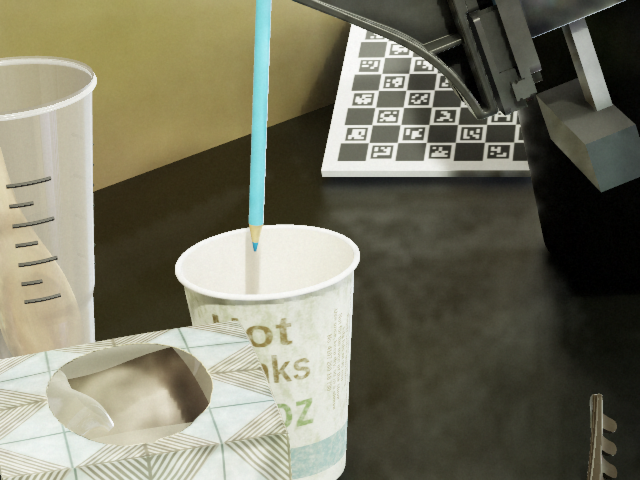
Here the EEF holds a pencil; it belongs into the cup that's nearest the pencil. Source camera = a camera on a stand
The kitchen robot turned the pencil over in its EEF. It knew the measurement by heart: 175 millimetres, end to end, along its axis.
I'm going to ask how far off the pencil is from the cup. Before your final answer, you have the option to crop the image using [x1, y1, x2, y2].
[120, 110, 430, 420]
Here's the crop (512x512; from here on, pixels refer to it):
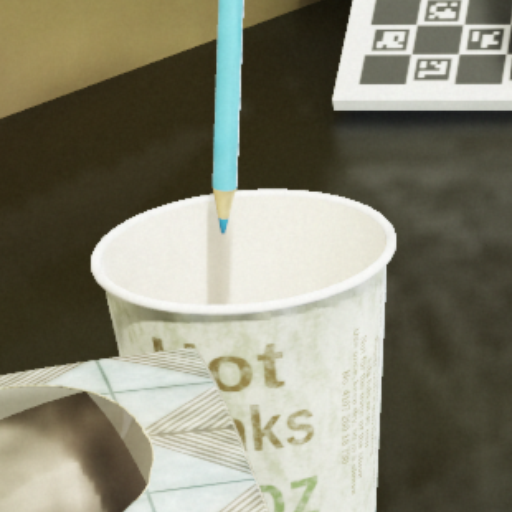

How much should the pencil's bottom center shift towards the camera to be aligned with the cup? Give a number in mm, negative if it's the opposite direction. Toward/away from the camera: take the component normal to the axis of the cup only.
-1.0

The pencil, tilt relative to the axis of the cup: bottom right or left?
left

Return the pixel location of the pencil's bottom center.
(223, 233)

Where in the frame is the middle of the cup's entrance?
(243, 245)

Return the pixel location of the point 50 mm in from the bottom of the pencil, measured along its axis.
(228, 70)

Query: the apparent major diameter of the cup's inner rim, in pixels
288 px

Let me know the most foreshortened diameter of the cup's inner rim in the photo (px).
110 px

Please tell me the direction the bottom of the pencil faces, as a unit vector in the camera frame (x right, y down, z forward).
[-0.04, 0.94, 0.35]

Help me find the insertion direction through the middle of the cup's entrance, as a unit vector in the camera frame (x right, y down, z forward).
[0.07, 0.92, 0.38]

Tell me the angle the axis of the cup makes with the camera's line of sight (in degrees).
67°

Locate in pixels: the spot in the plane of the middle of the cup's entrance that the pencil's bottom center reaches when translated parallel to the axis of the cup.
(224, 248)
